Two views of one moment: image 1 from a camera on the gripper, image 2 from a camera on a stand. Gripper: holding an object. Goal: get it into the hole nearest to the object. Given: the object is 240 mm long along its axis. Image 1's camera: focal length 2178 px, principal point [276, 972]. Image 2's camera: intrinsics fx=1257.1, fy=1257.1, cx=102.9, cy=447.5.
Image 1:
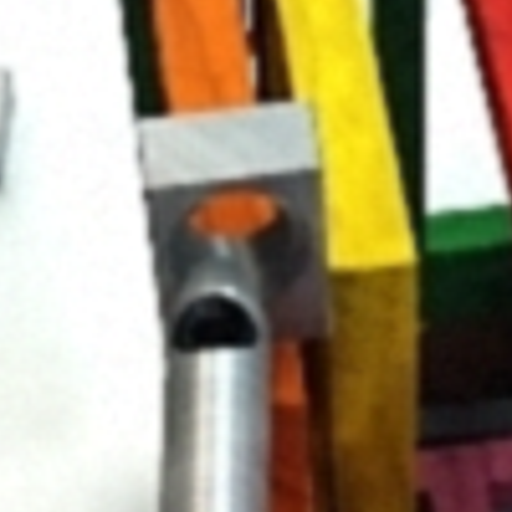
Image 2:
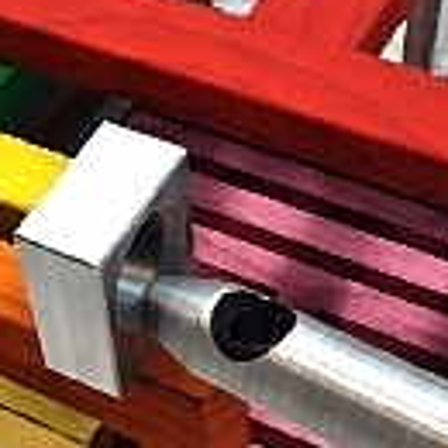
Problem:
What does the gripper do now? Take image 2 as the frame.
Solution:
Swing the object's tail end 4 degrees toward the top of the picture and 6 degrees away from the viewer, pivoting on its leading end. Move the object 2 mm toward the top of the picture. Then slide it straight in.
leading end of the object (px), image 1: [219, 278]
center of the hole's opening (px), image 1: [239, 248]
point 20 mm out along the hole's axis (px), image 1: [266, 429]
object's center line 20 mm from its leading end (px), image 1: [214, 454]
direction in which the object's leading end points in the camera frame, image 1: [0.00, -0.83, 0.56]
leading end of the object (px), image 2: [154, 299]
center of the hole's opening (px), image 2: [150, 266]
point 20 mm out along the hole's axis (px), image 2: [376, 353]
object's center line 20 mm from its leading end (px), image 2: [366, 402]
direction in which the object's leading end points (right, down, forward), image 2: [-0.78, -0.44, 0.45]
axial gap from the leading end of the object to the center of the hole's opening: 1 mm
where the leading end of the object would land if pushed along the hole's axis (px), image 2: [141, 294]
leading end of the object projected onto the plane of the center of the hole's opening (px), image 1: [218, 266]
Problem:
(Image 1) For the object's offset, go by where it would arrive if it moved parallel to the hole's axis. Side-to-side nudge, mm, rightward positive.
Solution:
2 mm
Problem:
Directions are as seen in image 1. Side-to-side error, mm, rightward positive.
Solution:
-2 mm
